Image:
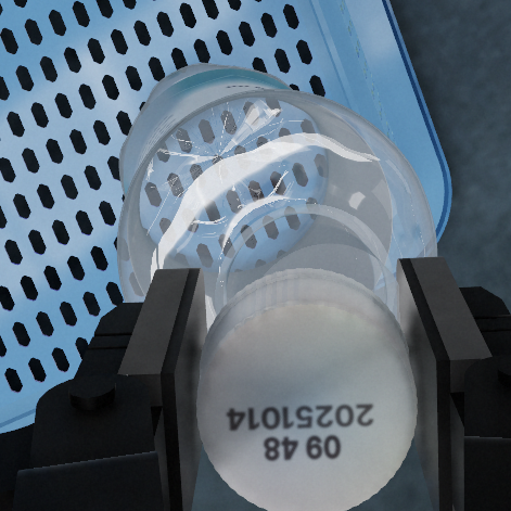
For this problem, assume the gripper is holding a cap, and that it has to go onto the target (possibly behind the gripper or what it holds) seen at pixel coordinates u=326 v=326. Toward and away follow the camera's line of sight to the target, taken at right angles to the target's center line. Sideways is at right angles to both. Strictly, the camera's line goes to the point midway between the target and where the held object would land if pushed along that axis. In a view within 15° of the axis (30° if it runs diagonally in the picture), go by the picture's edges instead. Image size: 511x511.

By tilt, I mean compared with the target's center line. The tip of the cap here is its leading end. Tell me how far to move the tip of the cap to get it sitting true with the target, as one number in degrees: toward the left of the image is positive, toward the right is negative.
7.8°
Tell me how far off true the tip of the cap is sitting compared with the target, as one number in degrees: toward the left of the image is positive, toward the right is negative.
-7.8°
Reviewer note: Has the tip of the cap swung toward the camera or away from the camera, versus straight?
The tip has swung 6.3° away from the camera.
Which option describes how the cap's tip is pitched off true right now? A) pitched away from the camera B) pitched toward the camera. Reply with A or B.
A
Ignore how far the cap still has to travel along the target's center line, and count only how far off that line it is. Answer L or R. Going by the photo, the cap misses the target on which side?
L
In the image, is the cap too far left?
Yes
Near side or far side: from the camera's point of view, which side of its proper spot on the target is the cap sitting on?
Far side
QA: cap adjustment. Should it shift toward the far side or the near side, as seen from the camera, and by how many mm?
Near side, 2.7 mm
